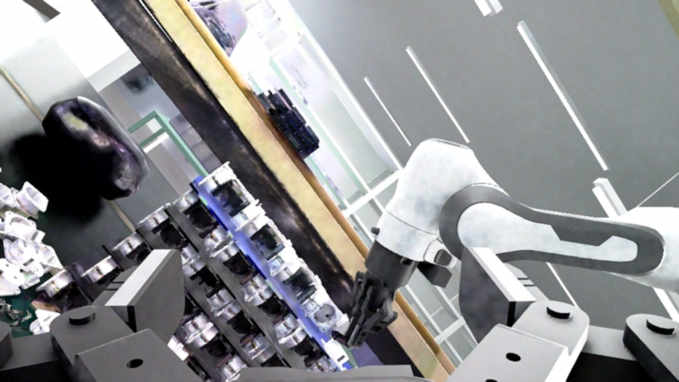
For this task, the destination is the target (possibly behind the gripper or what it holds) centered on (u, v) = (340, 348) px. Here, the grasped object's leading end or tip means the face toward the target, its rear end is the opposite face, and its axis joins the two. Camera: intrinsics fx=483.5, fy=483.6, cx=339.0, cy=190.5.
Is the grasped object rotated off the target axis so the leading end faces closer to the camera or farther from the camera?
farther
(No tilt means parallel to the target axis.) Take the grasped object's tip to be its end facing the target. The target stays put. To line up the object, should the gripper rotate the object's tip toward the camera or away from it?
Rotate the tip 14° toward the camera.
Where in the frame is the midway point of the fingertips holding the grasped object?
x=353, y=338
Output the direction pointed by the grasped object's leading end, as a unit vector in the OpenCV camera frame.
[-0.60, 0.79, 0.09]
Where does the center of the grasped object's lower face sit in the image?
x=339, y=340
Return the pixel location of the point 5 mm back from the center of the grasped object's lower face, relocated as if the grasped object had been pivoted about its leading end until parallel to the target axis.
x=342, y=338
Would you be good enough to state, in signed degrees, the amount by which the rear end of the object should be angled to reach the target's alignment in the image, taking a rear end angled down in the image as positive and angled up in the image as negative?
+13°
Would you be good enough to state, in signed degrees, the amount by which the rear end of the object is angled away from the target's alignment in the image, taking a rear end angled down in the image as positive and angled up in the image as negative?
-13°
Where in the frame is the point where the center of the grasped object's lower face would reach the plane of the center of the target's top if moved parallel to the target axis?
x=336, y=342
